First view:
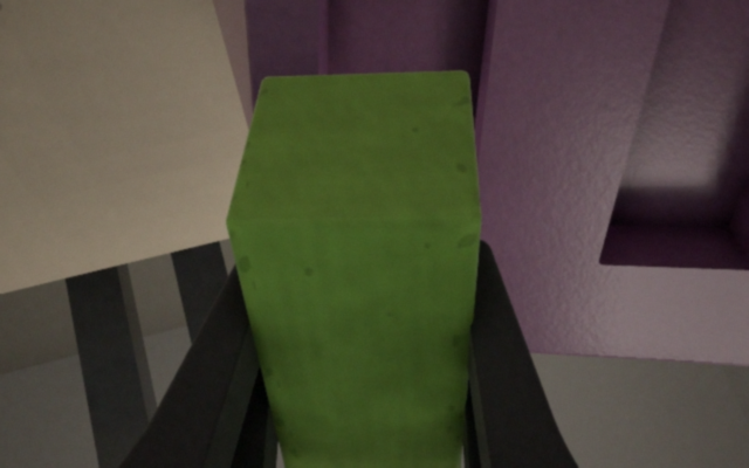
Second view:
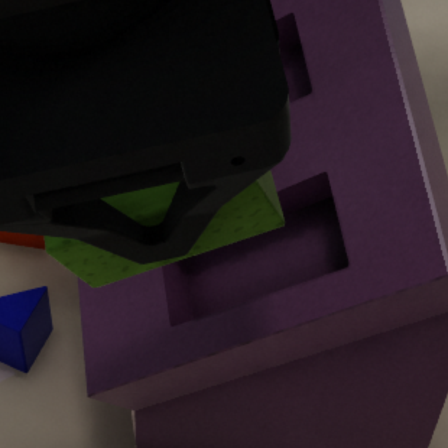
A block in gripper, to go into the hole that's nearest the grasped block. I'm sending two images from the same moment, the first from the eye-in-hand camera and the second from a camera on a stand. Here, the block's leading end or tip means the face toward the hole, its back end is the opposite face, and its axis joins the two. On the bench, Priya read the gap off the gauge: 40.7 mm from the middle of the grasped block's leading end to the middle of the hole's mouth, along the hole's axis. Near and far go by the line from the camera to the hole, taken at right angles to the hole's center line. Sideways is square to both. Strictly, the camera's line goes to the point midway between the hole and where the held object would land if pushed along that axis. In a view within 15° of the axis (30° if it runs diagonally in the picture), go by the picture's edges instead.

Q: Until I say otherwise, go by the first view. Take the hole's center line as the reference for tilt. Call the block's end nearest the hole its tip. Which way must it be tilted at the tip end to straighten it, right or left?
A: right
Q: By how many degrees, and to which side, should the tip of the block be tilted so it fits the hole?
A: 2° to the right
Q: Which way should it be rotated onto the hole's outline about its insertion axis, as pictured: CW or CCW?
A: CW
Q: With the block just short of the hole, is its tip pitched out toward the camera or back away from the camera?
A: Out toward the camera
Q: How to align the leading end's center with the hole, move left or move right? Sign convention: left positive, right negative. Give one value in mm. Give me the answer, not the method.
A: -2.9
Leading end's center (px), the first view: (371, 232)
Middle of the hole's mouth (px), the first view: (398, 121)
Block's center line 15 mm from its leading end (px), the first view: (366, 306)
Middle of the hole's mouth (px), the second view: (246, 253)
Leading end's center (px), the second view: (178, 219)
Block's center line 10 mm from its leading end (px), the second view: (164, 203)
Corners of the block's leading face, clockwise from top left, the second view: (81, 212), (266, 142), (286, 226), (92, 293)
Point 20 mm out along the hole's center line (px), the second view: (215, 233)
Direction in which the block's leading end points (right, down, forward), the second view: [0.38, 0.33, 0.86]
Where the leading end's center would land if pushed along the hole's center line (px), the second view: (247, 261)
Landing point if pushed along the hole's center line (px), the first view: (384, 119)
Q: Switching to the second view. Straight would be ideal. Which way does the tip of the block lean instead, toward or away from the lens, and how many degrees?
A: Away from the lens, 6°
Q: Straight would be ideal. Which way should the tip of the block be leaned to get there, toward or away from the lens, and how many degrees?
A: Toward the lens, 6°
